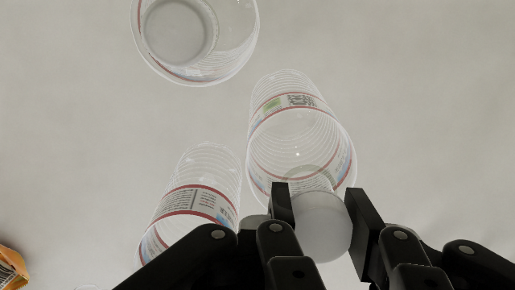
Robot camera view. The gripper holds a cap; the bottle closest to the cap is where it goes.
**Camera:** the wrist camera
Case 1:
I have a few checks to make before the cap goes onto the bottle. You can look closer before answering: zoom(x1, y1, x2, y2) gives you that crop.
zoom(230, 140, 370, 280)
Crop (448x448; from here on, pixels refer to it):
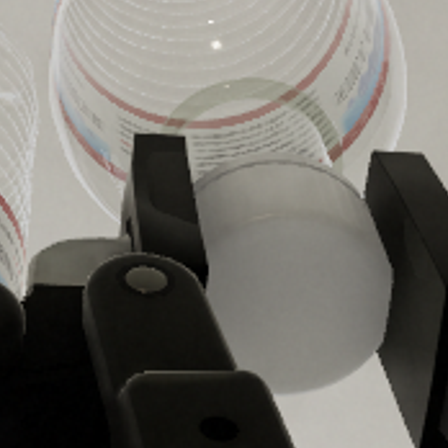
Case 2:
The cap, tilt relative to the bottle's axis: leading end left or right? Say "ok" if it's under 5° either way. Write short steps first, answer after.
Leading end at (268,246)
10 mm back along its center line: (280,287)
If it were straight, that would be at (280,288)
The difference has a component of 0.6 px right
At about 7.94 px/mm, that's 0.6 / 7.94 = 0.1 mm
Its rear end leans asin(0.1 / 10) = 1° that way, so its leading end points left
Final answer: ok
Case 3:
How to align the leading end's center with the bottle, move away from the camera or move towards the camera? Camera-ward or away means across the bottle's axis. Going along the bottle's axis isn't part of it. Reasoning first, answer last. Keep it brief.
Leading end at (268,246), bottle at (247,169)
Gap along the axis ≈ 25.1 mm
Pushed straight on, it lands at (245,159)
Its miss has a component of 10.4 px towards the camera
Scale that way ≈ 5.77 px/mm
Offset = 10.4 / 5.77 = 1.8 mm
Final answer: away
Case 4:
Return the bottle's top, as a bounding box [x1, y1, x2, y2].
[150, 81, 343, 253]
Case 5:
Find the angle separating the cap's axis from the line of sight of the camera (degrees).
32
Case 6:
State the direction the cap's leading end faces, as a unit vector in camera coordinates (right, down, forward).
[-0.01, -0.34, 0.94]
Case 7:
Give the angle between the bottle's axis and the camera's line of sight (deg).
29
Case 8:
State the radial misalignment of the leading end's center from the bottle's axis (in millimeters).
1.8
